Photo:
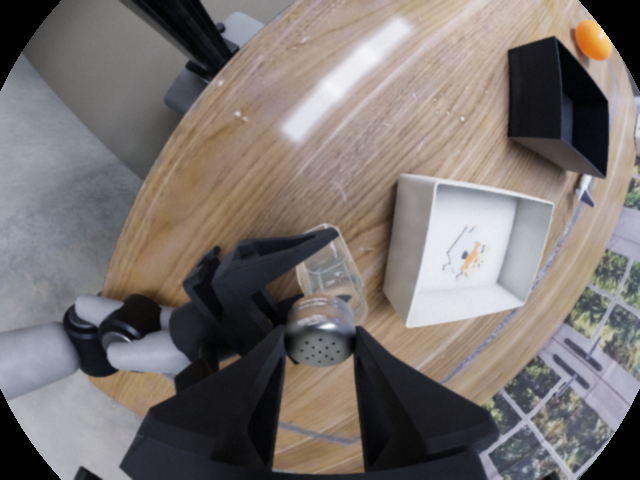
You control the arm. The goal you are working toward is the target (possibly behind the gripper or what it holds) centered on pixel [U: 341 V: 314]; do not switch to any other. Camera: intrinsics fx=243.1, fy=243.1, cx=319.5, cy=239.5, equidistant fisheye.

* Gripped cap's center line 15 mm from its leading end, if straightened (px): (324, 339)

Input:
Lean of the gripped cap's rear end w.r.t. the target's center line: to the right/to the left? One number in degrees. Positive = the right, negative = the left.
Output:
-8

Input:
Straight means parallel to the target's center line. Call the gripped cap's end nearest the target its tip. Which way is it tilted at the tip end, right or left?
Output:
right
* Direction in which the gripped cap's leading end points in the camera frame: [0.01, -0.43, 0.90]
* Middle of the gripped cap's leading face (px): (320, 319)
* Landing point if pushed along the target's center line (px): (319, 313)

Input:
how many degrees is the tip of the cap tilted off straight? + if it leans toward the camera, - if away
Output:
+5°

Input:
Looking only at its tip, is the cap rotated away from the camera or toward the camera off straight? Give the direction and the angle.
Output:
Toward the camera, 5°
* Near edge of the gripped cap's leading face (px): (313, 294)

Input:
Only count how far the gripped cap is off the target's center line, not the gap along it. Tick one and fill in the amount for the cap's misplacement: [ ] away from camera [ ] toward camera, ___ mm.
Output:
Toward camera, 4.2 mm
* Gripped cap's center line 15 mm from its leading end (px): (320, 341)
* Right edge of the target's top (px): (368, 307)

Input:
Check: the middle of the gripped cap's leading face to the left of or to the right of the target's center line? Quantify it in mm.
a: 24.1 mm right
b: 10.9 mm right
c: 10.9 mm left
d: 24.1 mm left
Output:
c

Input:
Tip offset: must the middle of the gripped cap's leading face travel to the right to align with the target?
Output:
Yes
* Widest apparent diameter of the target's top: 56 px
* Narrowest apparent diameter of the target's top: 43 px
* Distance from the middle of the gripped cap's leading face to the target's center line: 11.7 mm
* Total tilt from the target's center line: 9°
